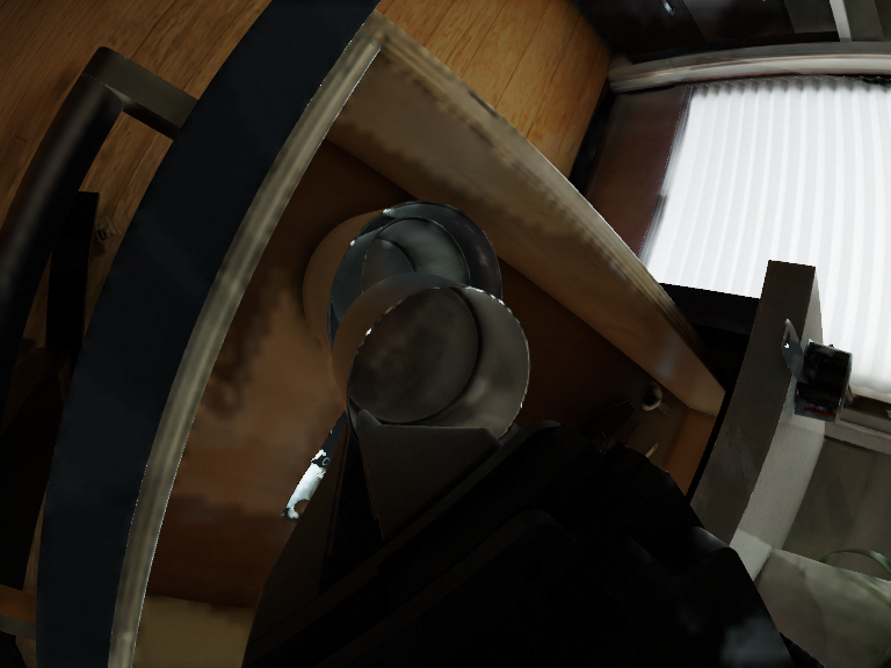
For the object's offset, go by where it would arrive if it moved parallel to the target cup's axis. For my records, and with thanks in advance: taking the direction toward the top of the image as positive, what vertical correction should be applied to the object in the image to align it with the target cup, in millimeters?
+17.8 mm

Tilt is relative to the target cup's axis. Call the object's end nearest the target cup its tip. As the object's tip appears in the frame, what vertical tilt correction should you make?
Tip tilted down

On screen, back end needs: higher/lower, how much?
Higher, 7°

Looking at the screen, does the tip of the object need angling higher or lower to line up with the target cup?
Lower

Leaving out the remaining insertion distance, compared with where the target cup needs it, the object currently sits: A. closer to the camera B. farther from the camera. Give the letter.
A

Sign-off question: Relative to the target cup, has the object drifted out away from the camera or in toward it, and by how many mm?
In toward the camera, 18.9 mm

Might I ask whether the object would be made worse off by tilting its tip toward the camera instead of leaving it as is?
No

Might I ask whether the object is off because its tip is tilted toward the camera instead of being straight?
No
